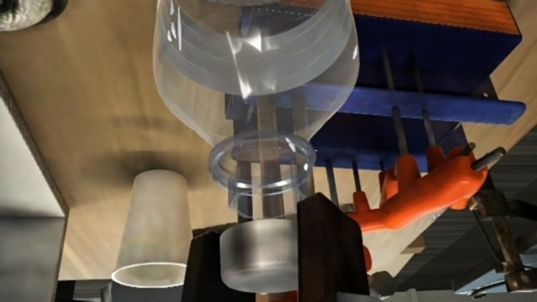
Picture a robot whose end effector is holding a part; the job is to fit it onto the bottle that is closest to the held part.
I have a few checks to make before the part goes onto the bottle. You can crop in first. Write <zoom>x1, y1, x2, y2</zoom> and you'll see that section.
<zoom>170, 150, 320, 300</zoom>
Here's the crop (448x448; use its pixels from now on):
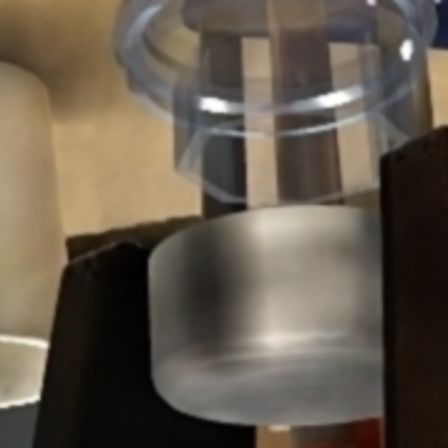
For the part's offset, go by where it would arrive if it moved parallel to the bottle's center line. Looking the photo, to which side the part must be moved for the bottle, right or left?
Right
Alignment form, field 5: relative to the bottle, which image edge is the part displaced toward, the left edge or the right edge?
Left edge
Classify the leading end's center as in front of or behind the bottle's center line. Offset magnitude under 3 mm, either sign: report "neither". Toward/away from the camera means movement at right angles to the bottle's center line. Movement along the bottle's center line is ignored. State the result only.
Behind
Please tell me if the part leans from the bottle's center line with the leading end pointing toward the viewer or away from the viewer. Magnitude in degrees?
Toward, 1°
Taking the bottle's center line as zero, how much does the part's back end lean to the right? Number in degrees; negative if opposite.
-1
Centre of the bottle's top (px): (297, 160)
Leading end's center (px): (298, 262)
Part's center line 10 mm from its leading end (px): (305, 375)
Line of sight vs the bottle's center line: 66°
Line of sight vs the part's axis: 70°
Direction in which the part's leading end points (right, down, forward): [-0.05, -0.86, 0.50]
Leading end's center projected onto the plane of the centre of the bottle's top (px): (292, 178)
